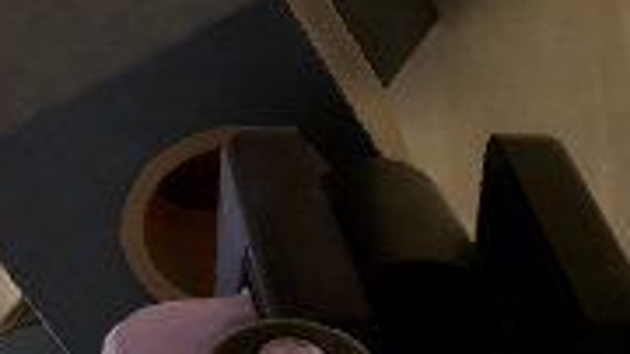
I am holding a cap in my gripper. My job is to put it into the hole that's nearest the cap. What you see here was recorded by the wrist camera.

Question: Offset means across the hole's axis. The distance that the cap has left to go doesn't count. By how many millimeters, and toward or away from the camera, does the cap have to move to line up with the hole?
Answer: 0.9 mm away from the camera.
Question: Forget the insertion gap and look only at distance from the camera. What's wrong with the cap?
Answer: Too close to the camera.
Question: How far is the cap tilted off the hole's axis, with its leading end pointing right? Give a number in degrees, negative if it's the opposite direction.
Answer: 0
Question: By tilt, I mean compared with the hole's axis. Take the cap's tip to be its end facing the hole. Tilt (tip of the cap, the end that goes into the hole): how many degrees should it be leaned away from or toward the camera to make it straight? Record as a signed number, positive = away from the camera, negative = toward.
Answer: -7°
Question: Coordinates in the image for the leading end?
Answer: [370, 231]
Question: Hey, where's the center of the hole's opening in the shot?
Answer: [234, 225]
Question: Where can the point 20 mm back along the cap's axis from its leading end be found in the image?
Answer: [408, 344]
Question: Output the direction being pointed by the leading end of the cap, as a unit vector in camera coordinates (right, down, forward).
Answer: [-0.04, -0.28, 0.96]
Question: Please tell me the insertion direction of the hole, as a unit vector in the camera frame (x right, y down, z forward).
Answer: [-0.07, -0.38, 0.92]
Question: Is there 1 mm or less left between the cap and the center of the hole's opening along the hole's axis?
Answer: no
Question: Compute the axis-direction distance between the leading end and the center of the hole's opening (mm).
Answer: 7.8 mm
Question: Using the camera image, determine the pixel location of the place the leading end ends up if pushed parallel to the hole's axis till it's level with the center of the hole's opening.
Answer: [356, 186]
